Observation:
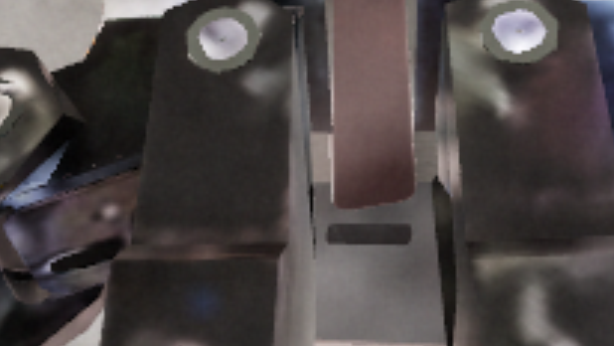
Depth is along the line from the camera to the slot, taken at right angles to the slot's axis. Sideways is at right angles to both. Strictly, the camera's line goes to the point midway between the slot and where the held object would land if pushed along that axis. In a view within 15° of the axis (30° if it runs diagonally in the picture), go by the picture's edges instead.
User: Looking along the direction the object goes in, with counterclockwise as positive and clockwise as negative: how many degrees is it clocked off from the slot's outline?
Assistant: 16°
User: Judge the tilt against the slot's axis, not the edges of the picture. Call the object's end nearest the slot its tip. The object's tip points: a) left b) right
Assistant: a
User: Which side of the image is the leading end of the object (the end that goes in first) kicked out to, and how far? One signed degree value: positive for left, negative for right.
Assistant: 11°
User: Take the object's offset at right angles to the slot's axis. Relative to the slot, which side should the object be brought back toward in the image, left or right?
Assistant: Left
